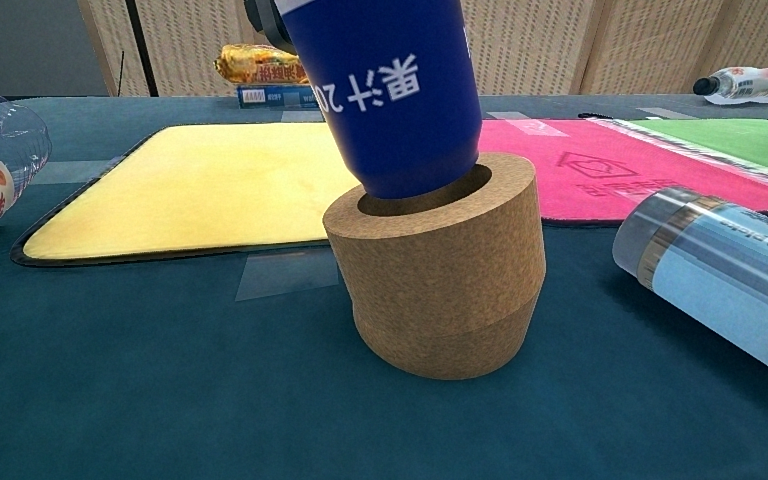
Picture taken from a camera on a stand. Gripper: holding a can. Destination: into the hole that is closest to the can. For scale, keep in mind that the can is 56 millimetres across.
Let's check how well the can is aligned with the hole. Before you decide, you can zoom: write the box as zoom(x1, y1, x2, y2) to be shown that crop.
zoom(240, 0, 590, 350)
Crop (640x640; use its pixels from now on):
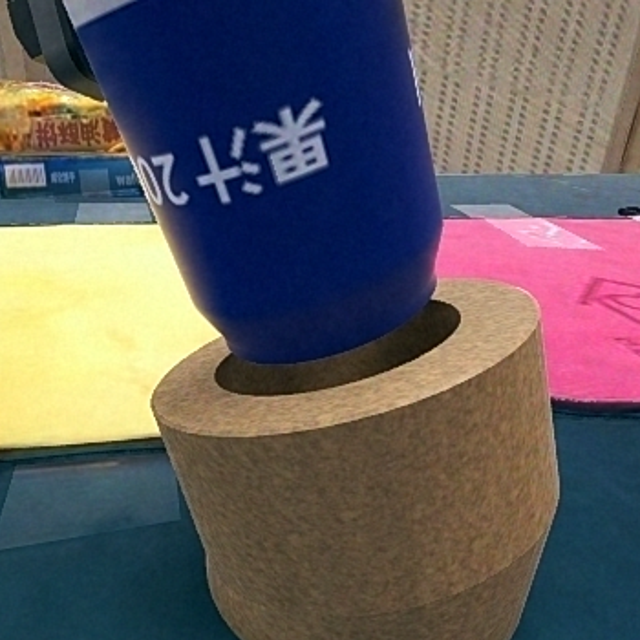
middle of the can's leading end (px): (327, 304)
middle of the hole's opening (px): (332, 341)
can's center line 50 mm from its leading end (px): (254, 66)
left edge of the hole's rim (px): (214, 372)
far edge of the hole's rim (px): (325, 310)
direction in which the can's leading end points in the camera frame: [0.32, 0.78, 0.54]
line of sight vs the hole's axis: 73°
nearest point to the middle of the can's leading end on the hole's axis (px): (324, 308)
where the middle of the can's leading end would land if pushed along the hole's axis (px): (335, 337)
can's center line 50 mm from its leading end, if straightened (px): (267, 61)
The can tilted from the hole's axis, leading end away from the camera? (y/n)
yes
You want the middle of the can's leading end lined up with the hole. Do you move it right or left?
left
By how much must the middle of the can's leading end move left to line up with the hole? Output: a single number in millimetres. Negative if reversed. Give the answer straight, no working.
1
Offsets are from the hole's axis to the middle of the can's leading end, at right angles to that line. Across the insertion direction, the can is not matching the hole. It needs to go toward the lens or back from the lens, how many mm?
Toward the lens, 3 mm.
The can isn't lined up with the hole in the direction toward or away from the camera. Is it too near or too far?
Too far
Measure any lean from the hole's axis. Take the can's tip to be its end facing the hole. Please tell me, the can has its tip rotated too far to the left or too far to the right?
Too far to the right.
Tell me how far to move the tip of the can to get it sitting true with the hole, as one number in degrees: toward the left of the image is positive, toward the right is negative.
3°
